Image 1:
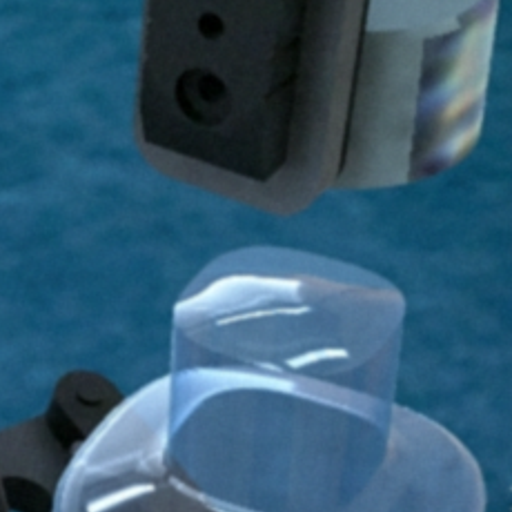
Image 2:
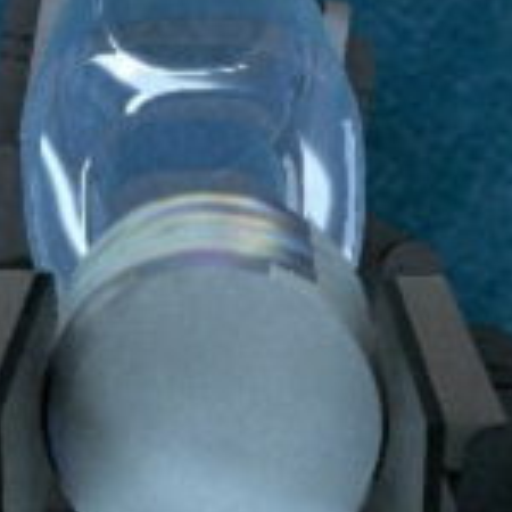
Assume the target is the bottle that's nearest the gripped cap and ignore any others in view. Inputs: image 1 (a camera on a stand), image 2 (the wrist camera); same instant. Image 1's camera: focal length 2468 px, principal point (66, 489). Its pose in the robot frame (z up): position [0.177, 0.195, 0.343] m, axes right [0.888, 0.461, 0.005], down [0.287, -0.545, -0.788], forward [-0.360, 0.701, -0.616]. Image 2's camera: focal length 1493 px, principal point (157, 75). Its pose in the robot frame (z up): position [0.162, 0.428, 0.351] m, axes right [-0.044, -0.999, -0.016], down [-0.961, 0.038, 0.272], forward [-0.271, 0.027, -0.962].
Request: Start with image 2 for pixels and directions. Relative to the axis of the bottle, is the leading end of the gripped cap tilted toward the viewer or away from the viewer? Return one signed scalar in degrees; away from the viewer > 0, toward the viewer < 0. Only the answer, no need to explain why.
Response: 0.0
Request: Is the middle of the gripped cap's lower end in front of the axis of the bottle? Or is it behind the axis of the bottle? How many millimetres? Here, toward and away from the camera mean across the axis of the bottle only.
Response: 4 mm in front
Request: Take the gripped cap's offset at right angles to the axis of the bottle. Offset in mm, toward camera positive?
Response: 4 mm
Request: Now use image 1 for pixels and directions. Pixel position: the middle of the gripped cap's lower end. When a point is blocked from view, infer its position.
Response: (326, 114)
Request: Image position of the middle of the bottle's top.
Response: (289, 307)
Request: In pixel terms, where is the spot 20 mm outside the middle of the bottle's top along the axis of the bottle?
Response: (299, 163)
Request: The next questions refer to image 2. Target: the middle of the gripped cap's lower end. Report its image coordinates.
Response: (215, 341)
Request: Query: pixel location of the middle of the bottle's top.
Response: (195, 267)
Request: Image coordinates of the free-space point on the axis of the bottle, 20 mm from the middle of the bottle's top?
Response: (196, 338)
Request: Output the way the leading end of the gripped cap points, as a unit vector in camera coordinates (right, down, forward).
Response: [0.04, -0.27, 0.96]
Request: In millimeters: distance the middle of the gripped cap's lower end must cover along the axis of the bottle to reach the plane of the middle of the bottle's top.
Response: 28 mm
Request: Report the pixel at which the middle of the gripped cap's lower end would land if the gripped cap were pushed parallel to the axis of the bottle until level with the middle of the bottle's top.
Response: (210, 240)
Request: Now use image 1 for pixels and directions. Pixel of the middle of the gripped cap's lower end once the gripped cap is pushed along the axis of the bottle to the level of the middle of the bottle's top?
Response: (310, 323)
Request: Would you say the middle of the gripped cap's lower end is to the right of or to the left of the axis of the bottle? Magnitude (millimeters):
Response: 3 mm right
